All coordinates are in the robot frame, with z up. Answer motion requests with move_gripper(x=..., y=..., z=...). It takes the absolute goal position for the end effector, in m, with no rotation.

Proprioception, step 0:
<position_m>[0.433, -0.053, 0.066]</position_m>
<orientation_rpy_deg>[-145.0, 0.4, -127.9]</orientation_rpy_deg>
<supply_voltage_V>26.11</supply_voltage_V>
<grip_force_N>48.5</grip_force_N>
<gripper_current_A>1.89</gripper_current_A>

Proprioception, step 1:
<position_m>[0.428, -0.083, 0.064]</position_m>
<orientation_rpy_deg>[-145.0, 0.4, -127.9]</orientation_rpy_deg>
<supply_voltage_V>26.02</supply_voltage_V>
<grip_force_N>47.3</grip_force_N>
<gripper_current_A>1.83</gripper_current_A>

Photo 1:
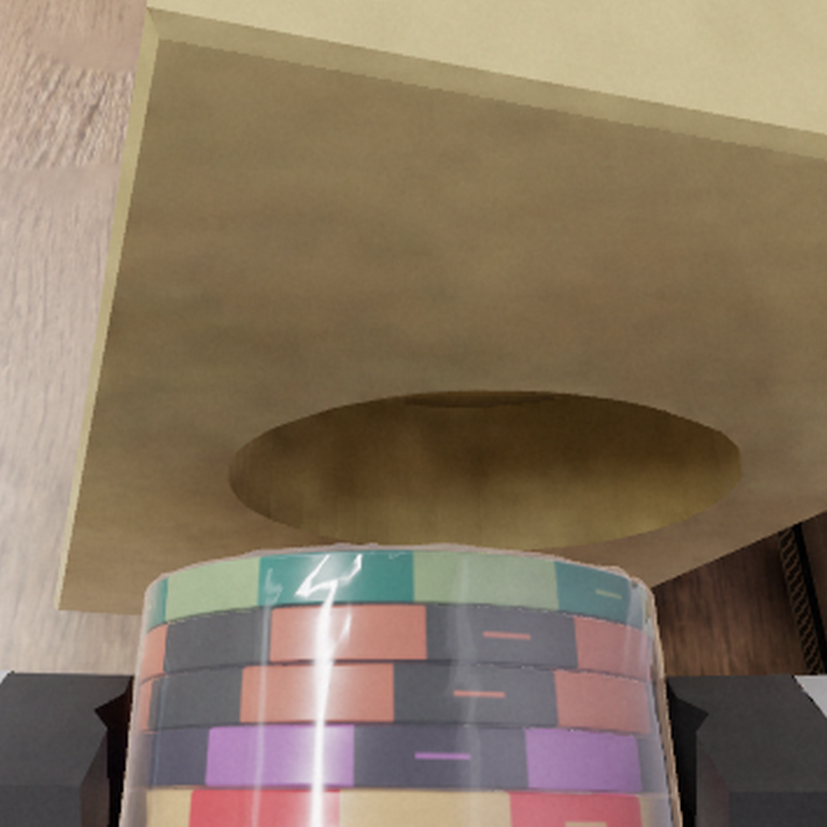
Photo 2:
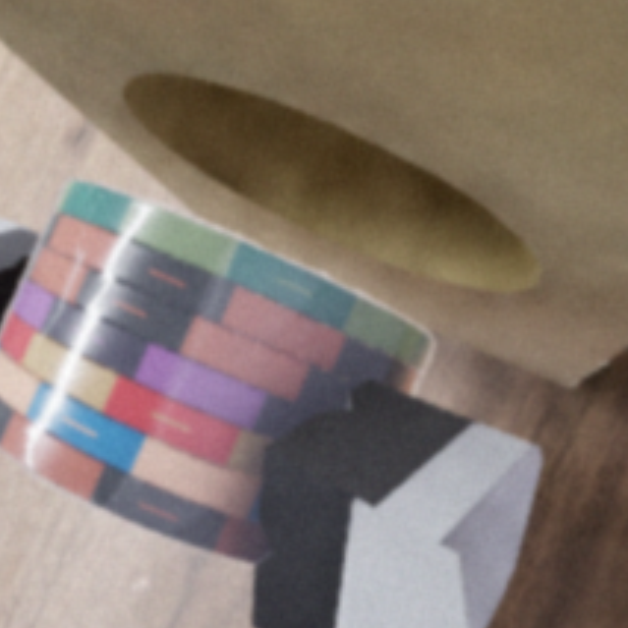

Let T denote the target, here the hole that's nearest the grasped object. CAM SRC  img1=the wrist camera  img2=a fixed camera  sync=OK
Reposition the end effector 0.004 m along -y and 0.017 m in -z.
move_gripper(x=0.428, y=-0.087, z=0.047)
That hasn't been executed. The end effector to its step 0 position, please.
move_gripper(x=0.433, y=-0.053, z=0.066)
